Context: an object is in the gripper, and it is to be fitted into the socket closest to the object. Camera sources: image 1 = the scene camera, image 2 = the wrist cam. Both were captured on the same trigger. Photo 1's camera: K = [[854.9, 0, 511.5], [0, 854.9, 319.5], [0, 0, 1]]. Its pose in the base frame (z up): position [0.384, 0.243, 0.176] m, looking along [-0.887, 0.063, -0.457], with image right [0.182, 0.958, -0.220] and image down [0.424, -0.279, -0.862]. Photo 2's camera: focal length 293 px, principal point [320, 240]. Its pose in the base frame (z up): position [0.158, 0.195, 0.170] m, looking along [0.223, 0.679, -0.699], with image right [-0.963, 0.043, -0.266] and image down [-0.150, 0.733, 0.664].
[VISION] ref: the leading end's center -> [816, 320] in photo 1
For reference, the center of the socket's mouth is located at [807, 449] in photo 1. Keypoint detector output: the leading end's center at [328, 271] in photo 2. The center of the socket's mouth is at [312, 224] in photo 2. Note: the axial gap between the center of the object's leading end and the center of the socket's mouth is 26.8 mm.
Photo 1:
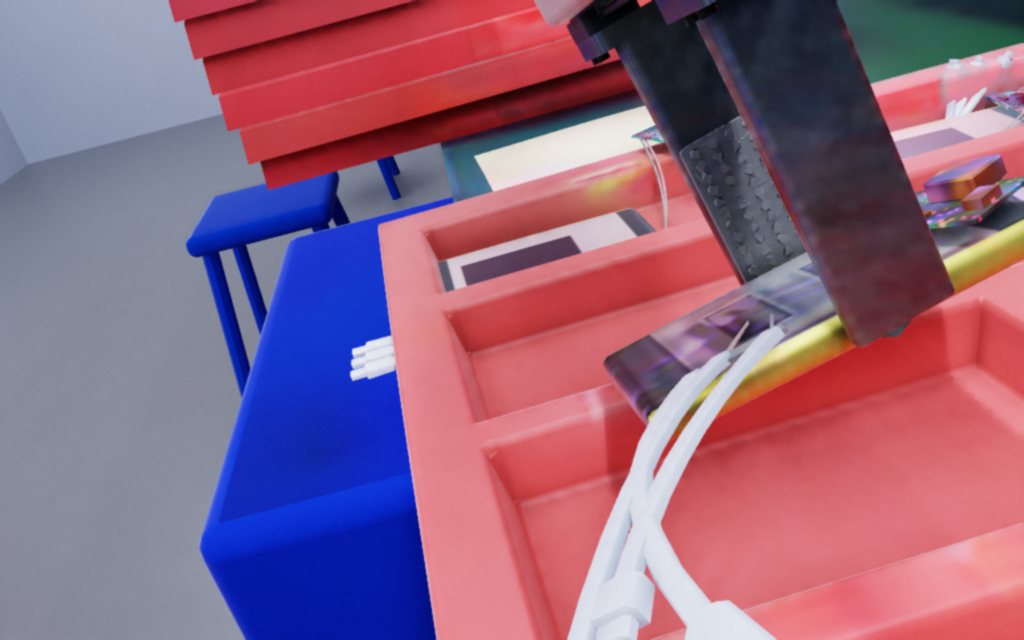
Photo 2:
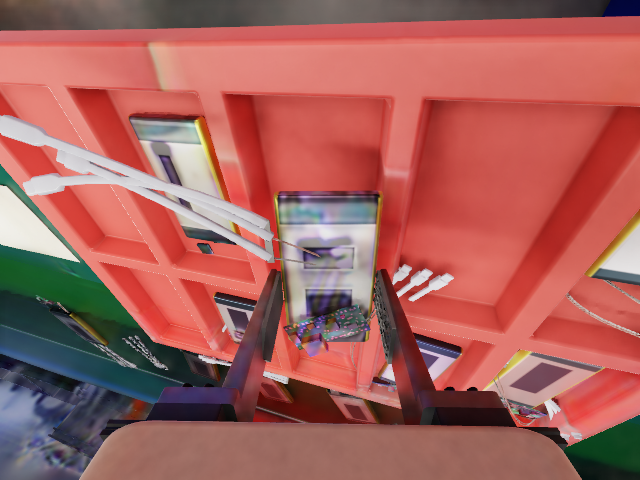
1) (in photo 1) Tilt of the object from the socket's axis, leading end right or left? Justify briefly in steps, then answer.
Leading end at [816, 320]
20 mm back along its center line: [789, 256]
If it were straight, that would be at [812, 254]
The difference has a component of 22.8 px left
At about 3.98 px/mm, that's 22.8 / 3.98 = 5.7 mm
Its back end leans asin(5.7 / 20) = 17° that way, so its leading end points right
Answer: right

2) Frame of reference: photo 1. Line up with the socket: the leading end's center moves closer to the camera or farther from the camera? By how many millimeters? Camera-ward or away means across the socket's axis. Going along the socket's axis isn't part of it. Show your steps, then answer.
Photo 1: leading end at [816, 320], socket at [807, 449]
Photo 2: leading end at [328, 271], socket at [312, 224]
Let g be the gap along the axis, d the offset away from photo 1's camera, and s the offset to the right in photo 1
s ≈ 4.8 mm
In photo 1 it looks 34.8 mm out along the axis: 0.78 g + 0.62 d - 0.01 s = 34.8
In photo 2 it looks 21.9 mm across the axis (right is positive): 1.0 d - 0.06 s = 21.9
Solving: g = 27.0 mm, d = 22.2 mm
Answer: closer, 22.2 mm

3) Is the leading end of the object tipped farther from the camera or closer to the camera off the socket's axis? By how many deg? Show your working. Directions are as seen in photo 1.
If it were straight, the object would be seen about 60° from end-on
It's seen about 68° from end-on
Its back end leans 68 - 60 = 8° farther from the camera, so its leading end points closer to the camera
Answer: closer, 8°

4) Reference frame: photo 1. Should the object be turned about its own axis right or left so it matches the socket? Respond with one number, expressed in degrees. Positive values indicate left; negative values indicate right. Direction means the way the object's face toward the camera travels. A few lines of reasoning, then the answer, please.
Across its leading end, its midline runs from [635, 413] to [997, 227]
Matched to the socket, that would run from [635, 413] to [998, 227]
So it's rolled about 0°
Answer: 0

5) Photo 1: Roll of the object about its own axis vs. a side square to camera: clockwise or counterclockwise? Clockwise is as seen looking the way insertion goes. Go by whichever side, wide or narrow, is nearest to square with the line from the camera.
counterclockwise

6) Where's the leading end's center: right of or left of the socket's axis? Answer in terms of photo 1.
right

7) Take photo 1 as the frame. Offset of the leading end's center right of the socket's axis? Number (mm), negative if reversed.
4.8
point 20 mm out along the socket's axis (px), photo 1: [802, 388]
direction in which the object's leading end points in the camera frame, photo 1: [0.45, 0.86, 0.23]
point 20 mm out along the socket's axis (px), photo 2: [303, 244]
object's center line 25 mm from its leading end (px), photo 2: [328, 298]
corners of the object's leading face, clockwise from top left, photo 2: [277, 189], [380, 189], [366, 332], [291, 331]
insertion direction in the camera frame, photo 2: [0.27, -0.66, 0.70]
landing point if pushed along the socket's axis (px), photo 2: [337, 243]
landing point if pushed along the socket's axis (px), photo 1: [822, 400]

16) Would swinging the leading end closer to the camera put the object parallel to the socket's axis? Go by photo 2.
yes
